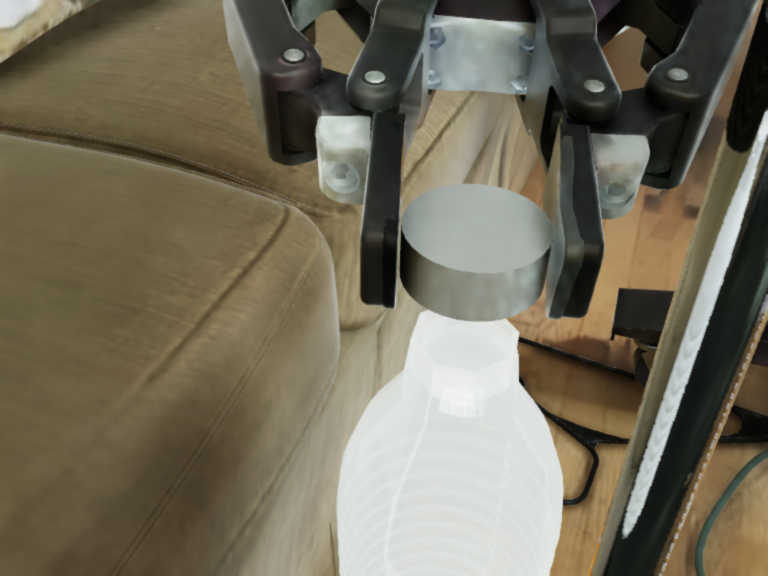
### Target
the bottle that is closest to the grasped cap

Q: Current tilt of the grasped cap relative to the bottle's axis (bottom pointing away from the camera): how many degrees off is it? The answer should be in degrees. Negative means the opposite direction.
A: -1

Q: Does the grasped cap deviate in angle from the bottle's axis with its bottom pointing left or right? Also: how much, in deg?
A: 0 deg

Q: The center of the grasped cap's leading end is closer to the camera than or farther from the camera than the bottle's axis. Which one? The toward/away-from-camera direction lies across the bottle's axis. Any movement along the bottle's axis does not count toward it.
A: closer

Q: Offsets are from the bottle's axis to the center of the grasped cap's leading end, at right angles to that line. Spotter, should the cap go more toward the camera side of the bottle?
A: No

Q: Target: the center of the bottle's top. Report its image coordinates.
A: (465, 336)

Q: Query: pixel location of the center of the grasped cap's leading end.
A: (471, 273)

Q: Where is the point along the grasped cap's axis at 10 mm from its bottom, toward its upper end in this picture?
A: (476, 233)

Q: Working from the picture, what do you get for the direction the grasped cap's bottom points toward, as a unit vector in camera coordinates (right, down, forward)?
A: [-0.02, 0.76, 0.64]

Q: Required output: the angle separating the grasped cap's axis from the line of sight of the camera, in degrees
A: 51 deg

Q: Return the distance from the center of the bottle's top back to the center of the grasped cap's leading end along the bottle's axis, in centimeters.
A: 2.10 cm

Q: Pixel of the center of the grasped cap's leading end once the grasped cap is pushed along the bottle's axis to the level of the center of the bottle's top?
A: (464, 345)

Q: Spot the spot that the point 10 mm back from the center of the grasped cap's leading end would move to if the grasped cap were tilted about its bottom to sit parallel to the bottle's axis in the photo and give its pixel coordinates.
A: (475, 234)

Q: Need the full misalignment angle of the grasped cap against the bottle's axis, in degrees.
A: 1 deg
